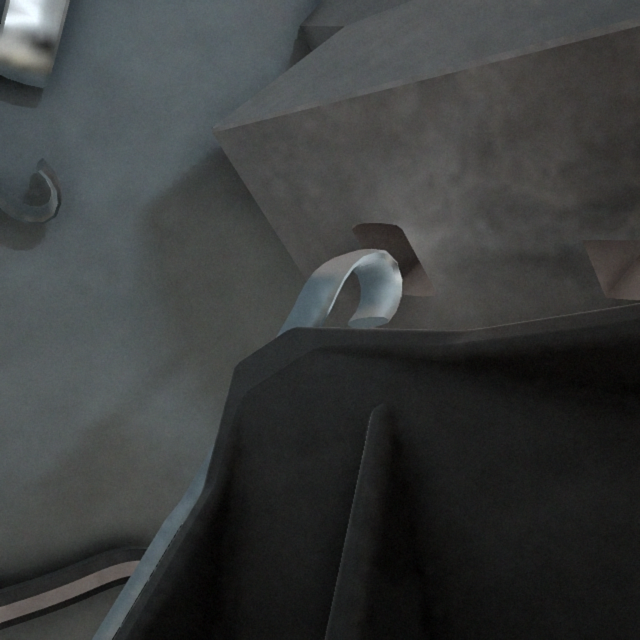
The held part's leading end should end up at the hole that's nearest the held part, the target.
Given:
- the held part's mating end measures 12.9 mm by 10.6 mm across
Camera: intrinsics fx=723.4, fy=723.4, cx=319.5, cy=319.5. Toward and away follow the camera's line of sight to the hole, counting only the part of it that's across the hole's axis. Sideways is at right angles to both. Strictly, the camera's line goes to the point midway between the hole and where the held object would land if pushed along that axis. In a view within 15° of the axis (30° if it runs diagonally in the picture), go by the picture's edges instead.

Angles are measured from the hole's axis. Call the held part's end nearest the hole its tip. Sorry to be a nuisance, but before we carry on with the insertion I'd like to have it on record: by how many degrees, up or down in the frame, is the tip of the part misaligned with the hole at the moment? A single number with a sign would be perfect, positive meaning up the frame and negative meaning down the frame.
+13°
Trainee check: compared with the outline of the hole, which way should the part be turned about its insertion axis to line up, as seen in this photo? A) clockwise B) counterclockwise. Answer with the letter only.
A
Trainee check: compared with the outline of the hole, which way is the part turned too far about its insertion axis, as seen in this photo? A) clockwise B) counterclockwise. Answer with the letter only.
B
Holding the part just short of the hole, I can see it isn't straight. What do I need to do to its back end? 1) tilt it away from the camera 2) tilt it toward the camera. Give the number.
1
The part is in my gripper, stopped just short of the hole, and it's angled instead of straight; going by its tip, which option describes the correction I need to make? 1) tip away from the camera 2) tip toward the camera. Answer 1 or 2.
2
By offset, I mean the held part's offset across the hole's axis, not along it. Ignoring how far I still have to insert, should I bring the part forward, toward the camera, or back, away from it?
I should bring it forward.
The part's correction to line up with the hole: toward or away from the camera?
Toward
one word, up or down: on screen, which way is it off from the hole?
up
